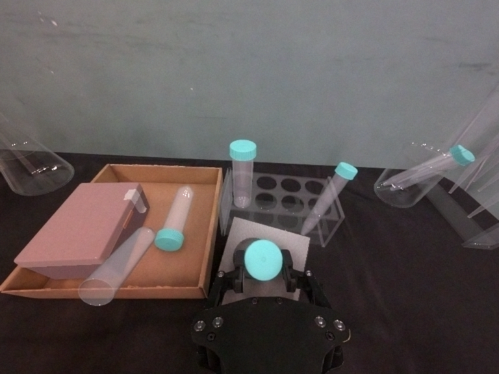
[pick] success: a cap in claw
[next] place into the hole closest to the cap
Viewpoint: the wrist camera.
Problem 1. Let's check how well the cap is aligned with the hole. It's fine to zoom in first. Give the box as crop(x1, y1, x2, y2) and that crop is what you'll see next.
crop(220, 210, 320, 310)
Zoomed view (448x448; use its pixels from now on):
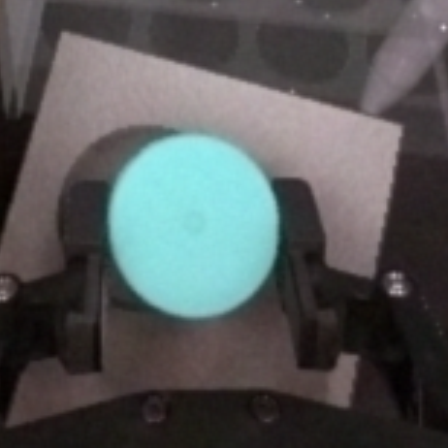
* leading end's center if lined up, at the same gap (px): (147, 226)
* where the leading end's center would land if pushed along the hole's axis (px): (185, 211)

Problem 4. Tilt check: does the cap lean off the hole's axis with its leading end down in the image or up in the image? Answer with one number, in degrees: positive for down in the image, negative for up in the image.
+7.2

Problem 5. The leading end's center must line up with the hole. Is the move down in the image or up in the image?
down
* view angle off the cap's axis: 4.0°
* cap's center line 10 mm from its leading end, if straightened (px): (194, 229)
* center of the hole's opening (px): (145, 216)
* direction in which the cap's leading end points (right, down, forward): [0.01, 0.33, 0.94]
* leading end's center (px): (190, 220)
